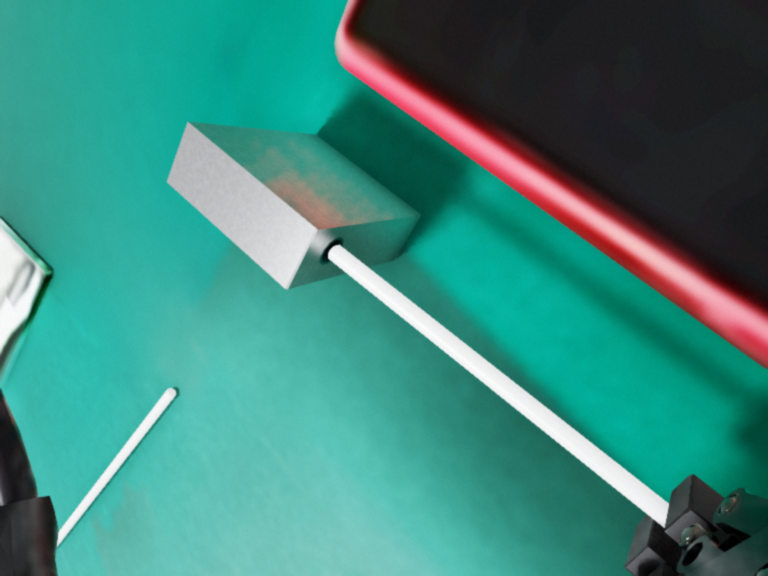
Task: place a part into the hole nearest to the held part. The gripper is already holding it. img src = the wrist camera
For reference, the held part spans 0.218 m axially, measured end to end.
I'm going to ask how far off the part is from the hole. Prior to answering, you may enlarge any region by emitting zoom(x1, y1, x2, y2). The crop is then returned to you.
zoom(300, 220, 420, 340)
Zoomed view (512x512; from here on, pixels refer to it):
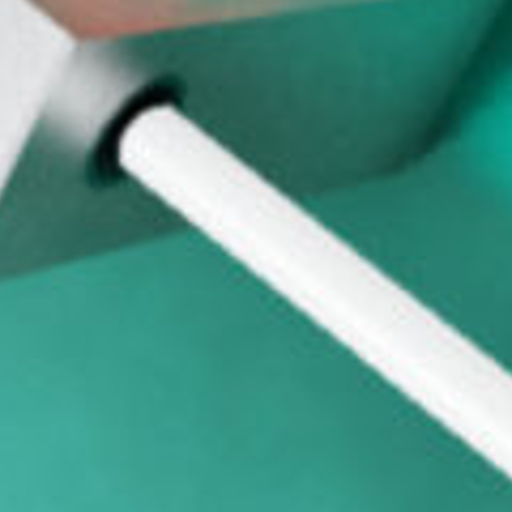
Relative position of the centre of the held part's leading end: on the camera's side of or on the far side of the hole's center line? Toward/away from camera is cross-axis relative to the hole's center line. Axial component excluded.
Camera's side
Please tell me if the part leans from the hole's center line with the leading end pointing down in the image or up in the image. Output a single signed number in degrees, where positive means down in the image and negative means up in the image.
1
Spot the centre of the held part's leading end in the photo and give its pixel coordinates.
[139, 131]
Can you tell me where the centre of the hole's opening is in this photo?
[135, 132]
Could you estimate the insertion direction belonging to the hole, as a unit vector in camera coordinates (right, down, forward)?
[-0.73, -0.61, 0.31]
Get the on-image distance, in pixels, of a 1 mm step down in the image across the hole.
15.9
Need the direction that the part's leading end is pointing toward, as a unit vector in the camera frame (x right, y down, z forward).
[-0.75, -0.59, 0.29]
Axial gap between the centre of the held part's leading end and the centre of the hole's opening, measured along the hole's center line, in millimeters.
1.3 mm
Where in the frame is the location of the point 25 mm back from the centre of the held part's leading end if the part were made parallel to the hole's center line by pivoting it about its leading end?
[439, 382]
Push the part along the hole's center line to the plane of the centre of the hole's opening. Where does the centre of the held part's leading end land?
[125, 119]
